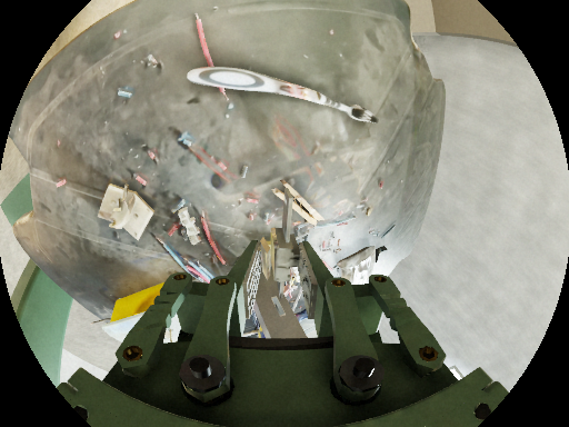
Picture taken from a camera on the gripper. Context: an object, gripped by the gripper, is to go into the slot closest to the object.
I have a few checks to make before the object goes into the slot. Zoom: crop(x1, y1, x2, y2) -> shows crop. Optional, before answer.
crop(220, 220, 340, 340)
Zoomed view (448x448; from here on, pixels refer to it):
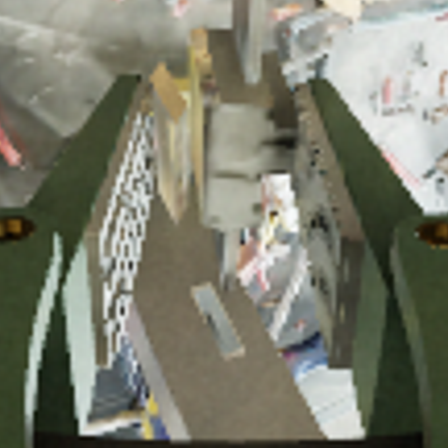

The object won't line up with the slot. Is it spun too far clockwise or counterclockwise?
It's spun 14° too far clockwise.

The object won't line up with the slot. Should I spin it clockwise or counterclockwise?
Spin it 14° counterclockwise.

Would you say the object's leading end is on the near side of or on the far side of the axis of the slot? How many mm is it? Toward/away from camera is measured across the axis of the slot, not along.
3.5 mm to the far side

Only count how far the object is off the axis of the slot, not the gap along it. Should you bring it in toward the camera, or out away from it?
In toward the camera

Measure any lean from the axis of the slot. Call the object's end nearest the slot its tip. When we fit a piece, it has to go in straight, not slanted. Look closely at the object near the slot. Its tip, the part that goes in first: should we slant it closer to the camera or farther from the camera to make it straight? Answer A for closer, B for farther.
B

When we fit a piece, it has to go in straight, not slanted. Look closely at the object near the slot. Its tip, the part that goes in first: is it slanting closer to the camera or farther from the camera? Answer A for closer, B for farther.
A

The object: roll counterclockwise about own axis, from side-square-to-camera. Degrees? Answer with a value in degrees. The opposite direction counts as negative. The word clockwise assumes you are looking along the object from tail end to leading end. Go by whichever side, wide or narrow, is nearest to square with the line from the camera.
12
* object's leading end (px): [222, 264]
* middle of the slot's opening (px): [216, 320]
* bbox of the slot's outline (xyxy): [195, 288, 241, 354]
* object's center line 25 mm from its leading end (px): [227, 195]
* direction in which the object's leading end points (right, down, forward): [-0.06, 0.89, 0.45]
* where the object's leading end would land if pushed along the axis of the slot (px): [219, 309]
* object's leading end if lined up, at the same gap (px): [220, 275]
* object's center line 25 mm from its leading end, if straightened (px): [227, 203]
